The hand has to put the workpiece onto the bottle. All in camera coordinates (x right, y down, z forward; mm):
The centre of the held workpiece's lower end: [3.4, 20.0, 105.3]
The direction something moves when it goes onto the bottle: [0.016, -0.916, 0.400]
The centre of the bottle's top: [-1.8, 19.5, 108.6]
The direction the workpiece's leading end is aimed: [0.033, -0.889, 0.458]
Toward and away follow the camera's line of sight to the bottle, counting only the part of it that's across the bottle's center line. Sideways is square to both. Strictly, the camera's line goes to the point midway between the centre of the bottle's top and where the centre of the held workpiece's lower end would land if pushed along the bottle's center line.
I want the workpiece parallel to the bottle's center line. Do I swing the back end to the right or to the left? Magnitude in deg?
1° right
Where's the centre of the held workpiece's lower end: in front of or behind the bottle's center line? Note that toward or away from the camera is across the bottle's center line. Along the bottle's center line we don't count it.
In front
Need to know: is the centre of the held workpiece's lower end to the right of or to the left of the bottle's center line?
Right
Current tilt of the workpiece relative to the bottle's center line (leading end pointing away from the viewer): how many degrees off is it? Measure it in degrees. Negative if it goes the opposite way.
+4
